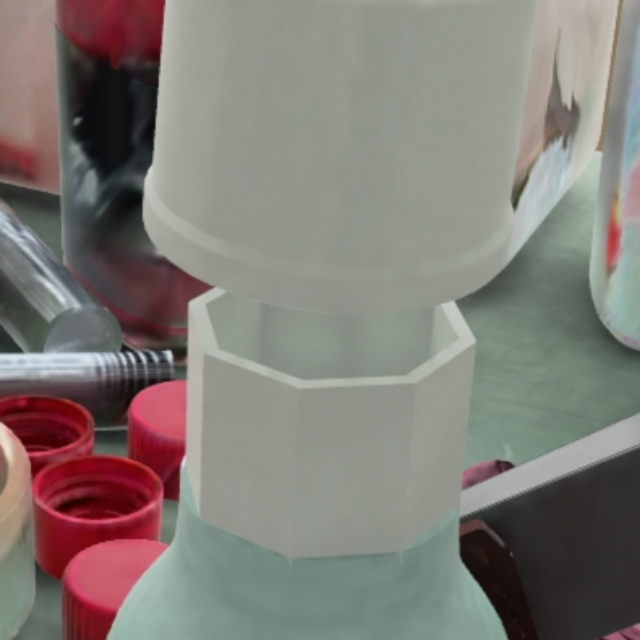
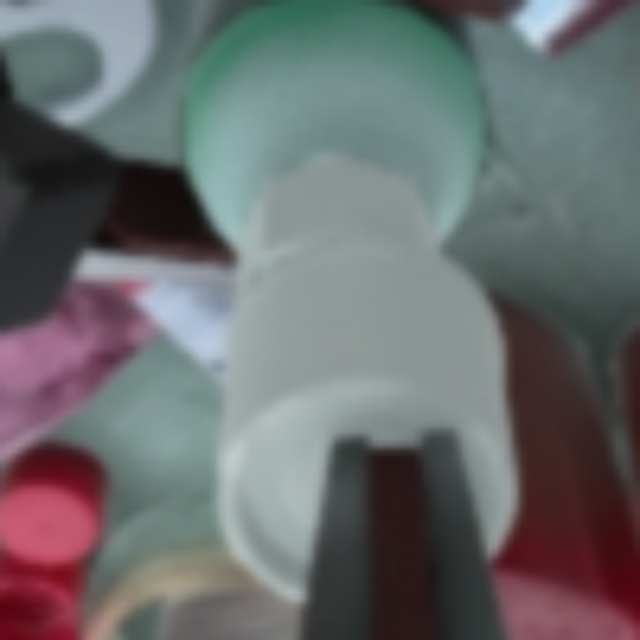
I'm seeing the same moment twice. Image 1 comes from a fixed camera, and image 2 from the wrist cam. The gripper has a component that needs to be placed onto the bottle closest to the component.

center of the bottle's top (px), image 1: (331, 321)
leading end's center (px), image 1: (324, 239)
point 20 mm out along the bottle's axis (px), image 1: (344, 105)
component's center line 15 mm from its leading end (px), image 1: (342, 71)
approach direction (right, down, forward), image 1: [-0.03, 0.86, 0.51]
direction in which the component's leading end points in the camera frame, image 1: [-0.08, 0.85, 0.53]
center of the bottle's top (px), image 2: (342, 315)
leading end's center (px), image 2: (364, 350)
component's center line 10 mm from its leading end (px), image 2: (365, 403)
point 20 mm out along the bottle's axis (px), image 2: (346, 425)
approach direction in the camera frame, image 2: [-0.05, -0.47, 0.88]
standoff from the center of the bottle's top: 9.0 mm
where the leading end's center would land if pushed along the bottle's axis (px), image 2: (361, 304)
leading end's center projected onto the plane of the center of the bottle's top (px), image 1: (319, 333)
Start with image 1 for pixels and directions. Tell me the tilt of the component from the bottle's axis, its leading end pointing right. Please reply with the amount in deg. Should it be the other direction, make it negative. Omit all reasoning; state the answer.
-3
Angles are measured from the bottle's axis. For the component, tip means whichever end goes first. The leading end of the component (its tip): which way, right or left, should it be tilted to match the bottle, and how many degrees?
Right, 3°
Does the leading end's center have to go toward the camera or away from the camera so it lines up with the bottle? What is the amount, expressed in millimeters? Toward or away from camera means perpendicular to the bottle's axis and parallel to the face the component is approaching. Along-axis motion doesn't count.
2.6 mm away
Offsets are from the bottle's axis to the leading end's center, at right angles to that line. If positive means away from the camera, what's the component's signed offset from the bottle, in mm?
-2.6 mm
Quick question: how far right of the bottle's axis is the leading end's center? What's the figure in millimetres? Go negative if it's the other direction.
-1.0
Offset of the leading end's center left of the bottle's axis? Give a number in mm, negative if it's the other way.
1.0
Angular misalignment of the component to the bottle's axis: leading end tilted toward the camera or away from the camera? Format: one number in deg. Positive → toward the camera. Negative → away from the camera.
-1
